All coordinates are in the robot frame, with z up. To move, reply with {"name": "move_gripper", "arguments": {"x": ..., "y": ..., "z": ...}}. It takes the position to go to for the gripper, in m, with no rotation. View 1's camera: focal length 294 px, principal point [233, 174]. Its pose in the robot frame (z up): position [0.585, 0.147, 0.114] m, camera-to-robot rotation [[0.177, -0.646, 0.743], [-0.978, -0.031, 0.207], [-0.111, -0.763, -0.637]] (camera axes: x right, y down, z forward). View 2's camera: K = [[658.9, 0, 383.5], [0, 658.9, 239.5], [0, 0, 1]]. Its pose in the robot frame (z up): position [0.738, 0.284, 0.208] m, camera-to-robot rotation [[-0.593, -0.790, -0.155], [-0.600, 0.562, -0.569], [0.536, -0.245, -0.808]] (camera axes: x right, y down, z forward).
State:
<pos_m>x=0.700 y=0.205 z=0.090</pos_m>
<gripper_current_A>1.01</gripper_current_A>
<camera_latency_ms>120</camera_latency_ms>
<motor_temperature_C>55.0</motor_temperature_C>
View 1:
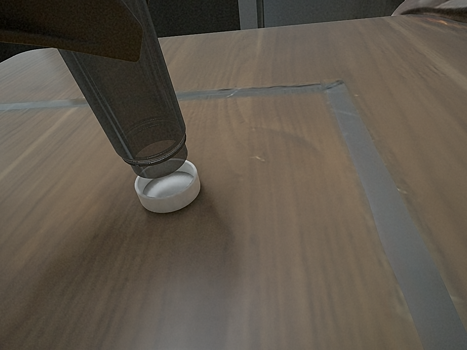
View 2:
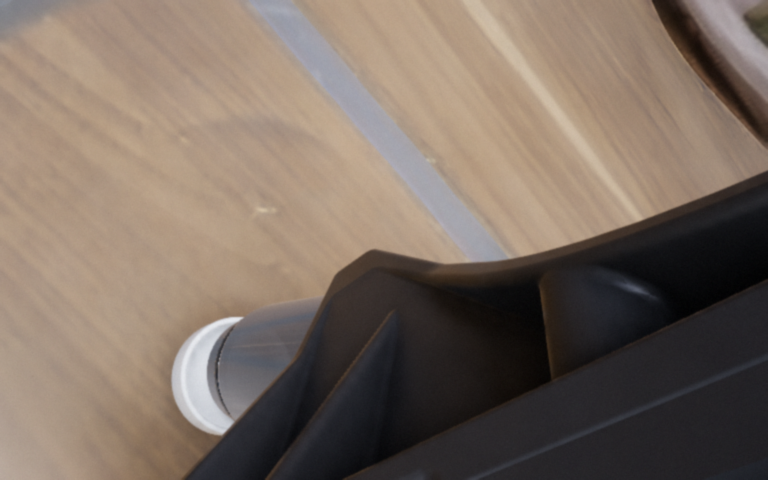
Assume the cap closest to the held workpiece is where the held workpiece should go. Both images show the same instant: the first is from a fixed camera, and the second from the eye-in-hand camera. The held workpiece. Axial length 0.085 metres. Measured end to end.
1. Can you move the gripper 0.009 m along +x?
{"name": "move_gripper", "arguments": {"x": 0.709, "y": 0.205, "z": 0.090}}

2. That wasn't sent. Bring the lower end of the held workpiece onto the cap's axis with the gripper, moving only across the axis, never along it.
{"name": "move_gripper", "arguments": {"x": 0.700, "y": 0.205, "z": 0.090}}
